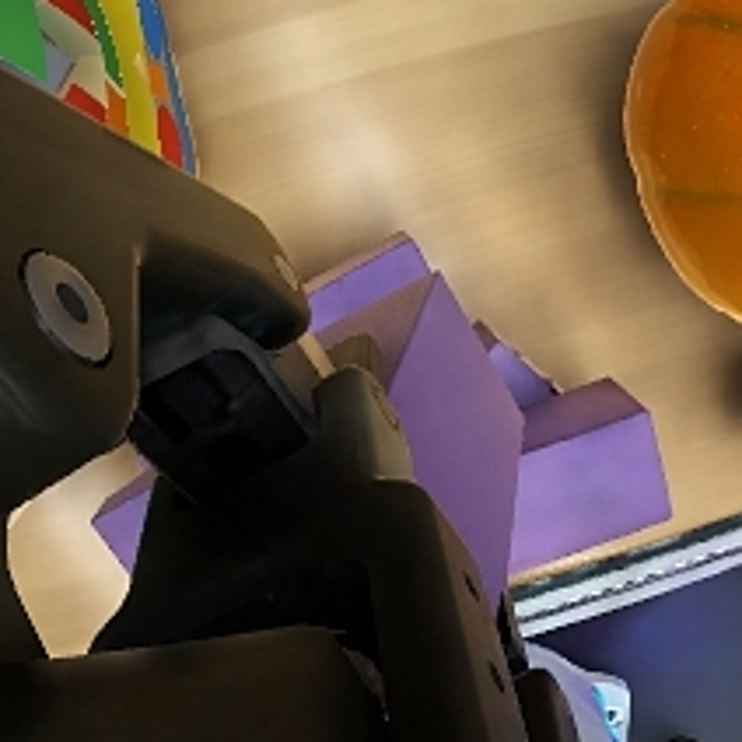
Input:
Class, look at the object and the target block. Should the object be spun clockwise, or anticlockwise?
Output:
clockwise

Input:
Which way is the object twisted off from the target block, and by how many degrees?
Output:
Counterclockwise, 2°

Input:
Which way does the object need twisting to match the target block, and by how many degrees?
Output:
Clockwise, 2°

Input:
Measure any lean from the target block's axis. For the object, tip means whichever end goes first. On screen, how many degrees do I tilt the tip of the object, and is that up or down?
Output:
11°, down

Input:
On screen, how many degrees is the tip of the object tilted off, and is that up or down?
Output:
11°, up

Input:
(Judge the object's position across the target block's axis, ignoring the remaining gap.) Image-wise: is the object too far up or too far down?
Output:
Too far up

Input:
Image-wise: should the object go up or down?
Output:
Down

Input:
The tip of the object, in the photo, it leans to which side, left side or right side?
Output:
right
